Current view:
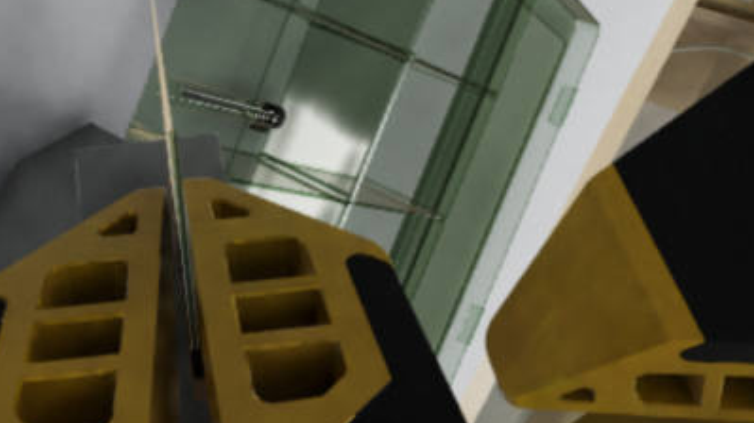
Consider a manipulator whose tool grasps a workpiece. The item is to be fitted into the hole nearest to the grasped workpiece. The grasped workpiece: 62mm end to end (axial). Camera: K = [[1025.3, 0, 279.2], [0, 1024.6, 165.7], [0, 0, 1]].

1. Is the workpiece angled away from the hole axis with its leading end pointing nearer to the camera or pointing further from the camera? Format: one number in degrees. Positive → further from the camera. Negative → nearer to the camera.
-11

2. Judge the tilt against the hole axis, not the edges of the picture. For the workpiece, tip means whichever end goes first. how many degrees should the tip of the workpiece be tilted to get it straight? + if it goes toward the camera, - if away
-11°

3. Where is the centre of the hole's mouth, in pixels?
[188, 277]

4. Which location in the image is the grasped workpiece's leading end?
[184, 262]

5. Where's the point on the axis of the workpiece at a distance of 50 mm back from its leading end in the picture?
[165, 81]

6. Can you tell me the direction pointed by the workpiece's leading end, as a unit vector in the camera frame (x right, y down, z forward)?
[-0.02, 0.62, 0.78]

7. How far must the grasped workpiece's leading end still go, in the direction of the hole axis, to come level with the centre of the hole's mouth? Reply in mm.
8 mm

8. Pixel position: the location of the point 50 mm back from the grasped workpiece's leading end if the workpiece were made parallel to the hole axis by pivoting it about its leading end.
[169, 135]

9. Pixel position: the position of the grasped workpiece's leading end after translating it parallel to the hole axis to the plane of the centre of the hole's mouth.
[185, 277]
